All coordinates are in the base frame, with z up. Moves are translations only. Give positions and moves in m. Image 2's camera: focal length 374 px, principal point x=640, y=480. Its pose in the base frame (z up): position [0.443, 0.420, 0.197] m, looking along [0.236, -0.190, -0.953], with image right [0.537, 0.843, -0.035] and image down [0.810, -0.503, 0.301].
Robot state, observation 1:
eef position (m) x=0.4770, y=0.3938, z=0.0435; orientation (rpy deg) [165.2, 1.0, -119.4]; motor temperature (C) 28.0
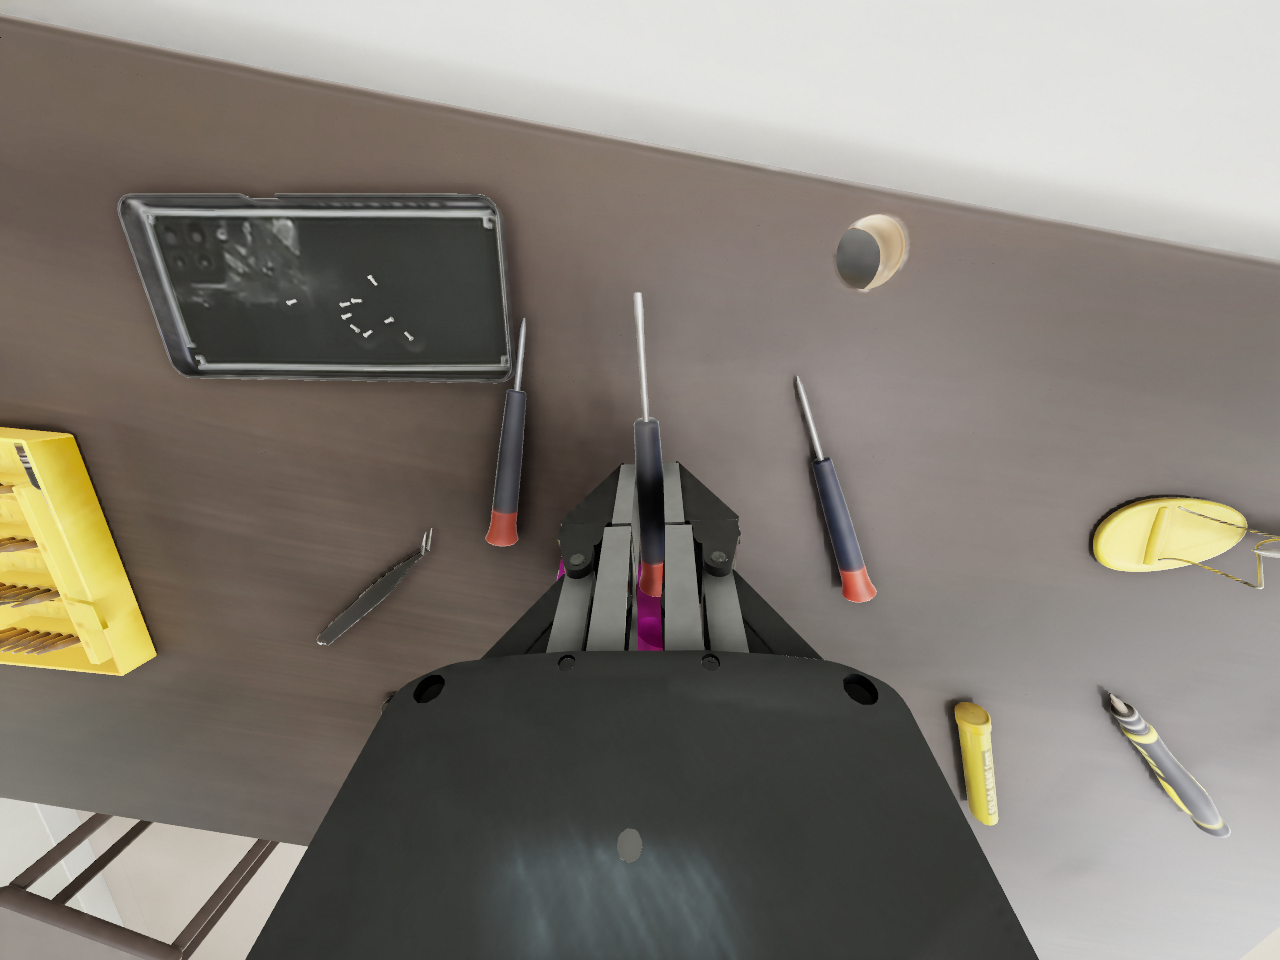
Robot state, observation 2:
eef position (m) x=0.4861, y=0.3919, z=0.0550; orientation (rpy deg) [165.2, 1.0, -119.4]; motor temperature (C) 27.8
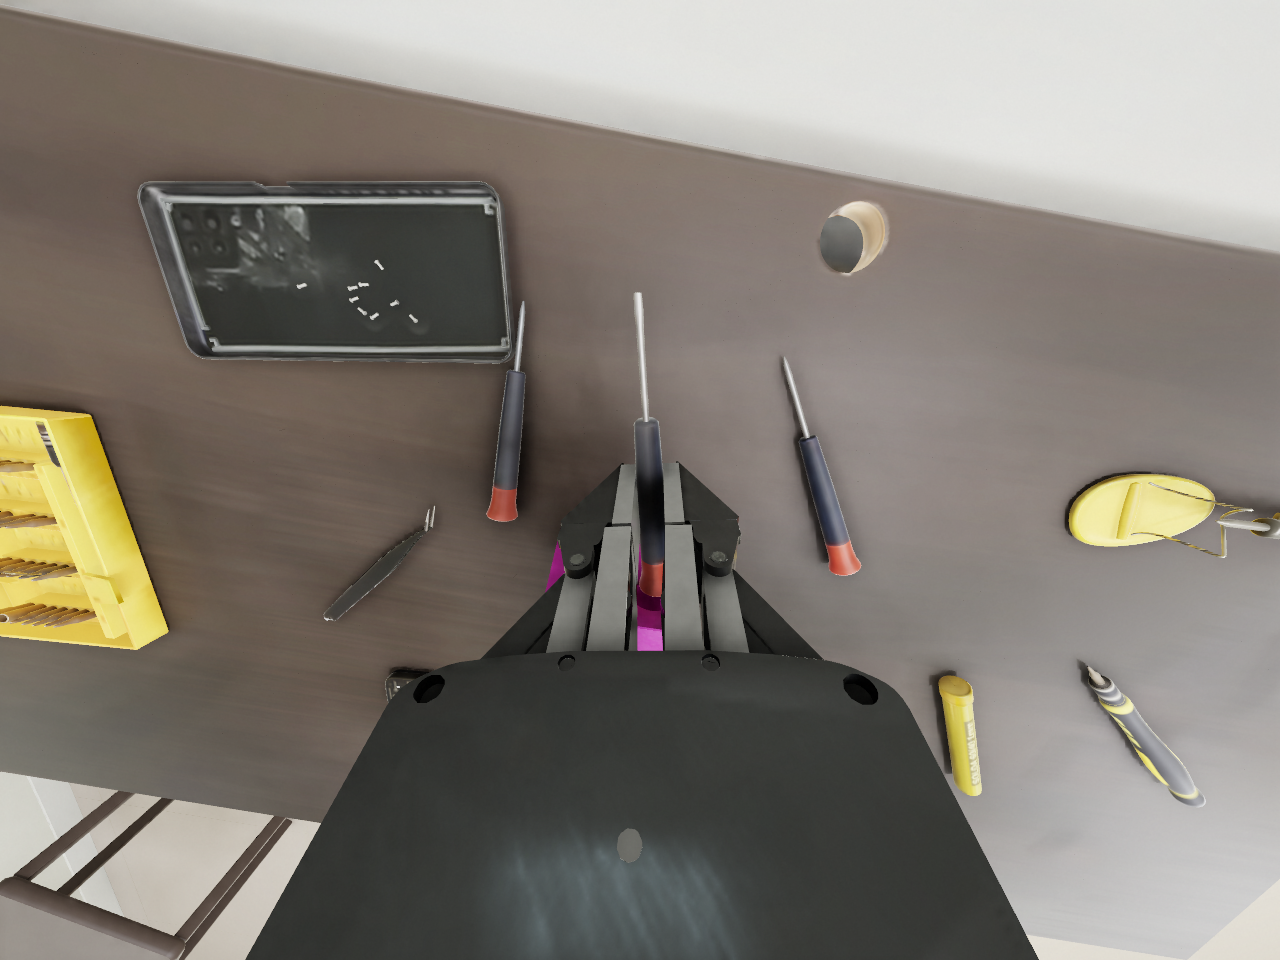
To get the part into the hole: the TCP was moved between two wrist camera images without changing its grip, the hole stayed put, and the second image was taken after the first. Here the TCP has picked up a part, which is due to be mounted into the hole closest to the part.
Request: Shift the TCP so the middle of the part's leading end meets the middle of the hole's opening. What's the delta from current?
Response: x=0.0001, y=-0.0043, z=0.0068
